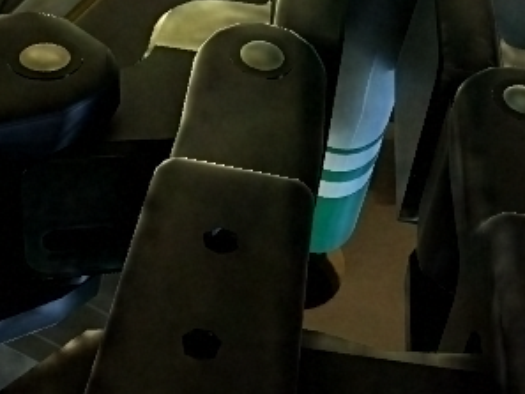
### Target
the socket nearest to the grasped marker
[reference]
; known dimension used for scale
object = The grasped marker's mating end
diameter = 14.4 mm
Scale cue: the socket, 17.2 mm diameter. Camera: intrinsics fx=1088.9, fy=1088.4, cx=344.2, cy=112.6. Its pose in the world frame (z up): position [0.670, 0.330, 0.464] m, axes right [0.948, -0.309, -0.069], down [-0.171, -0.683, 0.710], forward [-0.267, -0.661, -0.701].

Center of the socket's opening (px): [300, 265]
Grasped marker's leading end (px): [315, 217]
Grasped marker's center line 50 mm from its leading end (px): [354, 64]
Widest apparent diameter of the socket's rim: 90 px
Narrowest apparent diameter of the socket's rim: 85 px
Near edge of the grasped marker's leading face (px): [305, 252]
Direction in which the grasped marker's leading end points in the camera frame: [-0.13, 0.52, 0.85]
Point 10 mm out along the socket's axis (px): [305, 247]
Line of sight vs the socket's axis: 20 deg
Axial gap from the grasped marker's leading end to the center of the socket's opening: 14.5 mm
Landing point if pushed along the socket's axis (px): [307, 245]
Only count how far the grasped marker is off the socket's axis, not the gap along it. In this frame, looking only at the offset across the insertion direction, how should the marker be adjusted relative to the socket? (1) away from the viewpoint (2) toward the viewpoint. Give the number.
2
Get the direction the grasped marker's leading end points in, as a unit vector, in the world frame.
[-0.44, -0.87, -0.22]
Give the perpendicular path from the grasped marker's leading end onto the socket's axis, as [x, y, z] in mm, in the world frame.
[-1.3, -0.7, 4.2]
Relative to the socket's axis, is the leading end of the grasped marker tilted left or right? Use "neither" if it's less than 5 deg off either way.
neither
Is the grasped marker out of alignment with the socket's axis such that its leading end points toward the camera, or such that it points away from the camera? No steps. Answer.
Toward
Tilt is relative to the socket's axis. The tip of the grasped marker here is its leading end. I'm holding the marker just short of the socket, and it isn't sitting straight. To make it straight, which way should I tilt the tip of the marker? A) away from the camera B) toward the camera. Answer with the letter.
A
